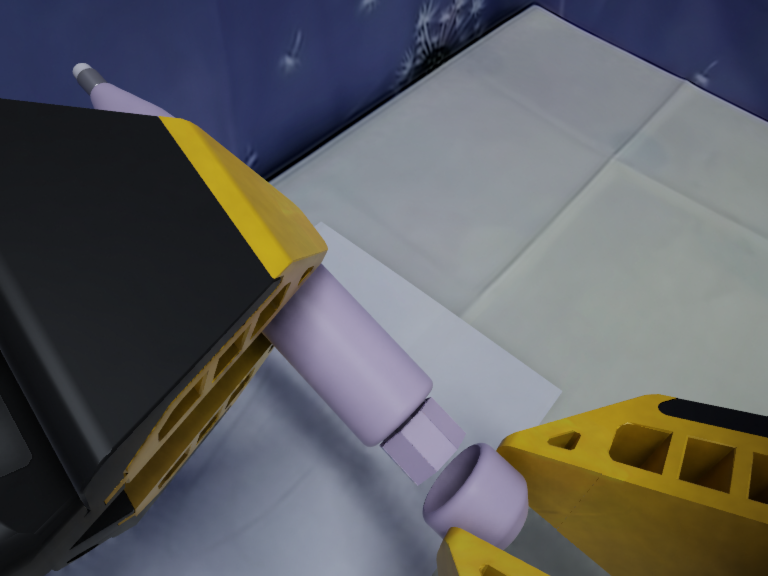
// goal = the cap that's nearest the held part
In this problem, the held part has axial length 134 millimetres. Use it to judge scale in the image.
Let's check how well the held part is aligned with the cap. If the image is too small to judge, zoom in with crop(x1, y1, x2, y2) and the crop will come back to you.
crop(250, 256, 570, 576)
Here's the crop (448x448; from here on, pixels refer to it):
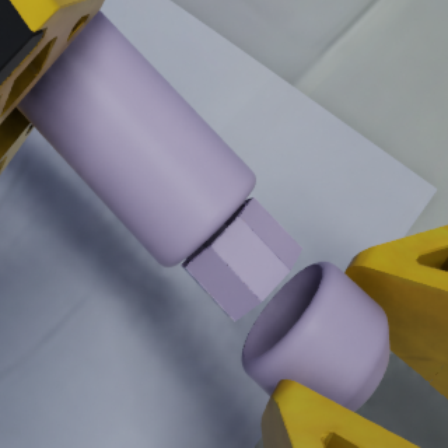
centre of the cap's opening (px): (283, 310)
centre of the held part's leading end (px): (265, 283)
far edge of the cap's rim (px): (271, 299)
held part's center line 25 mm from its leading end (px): (160, 170)
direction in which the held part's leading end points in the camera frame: [0.69, 0.72, -0.12]
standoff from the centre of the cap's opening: 4 mm
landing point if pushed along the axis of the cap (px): (282, 299)
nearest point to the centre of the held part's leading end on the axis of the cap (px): (264, 293)

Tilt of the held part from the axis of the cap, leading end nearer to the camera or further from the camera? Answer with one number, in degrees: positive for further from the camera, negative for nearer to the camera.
-2

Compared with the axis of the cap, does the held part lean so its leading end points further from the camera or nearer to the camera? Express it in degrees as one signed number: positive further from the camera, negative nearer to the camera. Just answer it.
-2

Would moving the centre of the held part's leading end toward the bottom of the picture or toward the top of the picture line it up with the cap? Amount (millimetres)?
1 mm down

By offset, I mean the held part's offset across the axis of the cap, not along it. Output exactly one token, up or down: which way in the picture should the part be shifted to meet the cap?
down

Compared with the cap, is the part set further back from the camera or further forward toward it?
Further back

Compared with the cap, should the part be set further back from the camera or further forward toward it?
Further forward
